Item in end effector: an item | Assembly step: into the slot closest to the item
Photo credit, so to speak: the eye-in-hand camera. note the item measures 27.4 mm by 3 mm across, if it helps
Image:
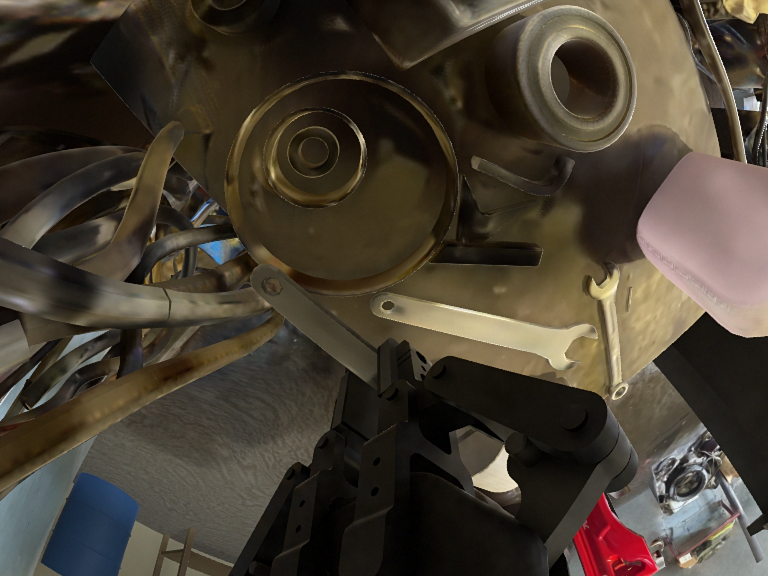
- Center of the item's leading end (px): (464, 435)
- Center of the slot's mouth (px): (468, 433)
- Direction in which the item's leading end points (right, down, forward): [0.69, 0.64, 0.34]
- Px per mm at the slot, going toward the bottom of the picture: 1.8
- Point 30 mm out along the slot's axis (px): (433, 414)
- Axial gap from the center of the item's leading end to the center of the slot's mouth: 7 mm
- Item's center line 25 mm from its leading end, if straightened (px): (433, 419)
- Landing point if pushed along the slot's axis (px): (471, 439)
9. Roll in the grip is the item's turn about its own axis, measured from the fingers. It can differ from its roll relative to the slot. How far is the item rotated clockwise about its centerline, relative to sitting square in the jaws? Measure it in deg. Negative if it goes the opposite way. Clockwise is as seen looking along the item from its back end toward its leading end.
6
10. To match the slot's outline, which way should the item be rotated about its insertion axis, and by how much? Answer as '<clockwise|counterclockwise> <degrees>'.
counterclockwise 4
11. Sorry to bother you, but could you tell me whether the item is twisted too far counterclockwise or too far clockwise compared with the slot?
Clockwise
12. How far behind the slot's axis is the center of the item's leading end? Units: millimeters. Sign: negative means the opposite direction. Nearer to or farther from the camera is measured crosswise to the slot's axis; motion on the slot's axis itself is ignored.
-4
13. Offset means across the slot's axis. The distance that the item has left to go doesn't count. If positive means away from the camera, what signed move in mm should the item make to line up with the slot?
+4 mm
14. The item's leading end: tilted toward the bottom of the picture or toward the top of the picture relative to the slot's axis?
Down
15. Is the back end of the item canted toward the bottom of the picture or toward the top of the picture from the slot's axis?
Up
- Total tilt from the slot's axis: 5 degrees
